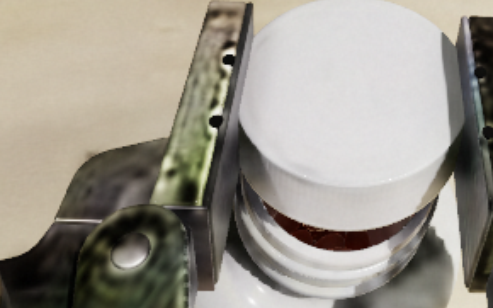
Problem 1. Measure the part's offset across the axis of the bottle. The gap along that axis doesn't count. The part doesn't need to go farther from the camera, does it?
No, it doesn't.
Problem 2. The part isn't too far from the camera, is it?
Yes, it is.
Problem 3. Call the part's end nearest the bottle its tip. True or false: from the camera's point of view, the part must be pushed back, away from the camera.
False
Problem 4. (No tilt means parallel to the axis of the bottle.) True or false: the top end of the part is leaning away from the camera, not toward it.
True
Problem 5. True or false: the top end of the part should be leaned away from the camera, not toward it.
False
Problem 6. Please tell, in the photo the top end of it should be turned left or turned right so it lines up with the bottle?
right
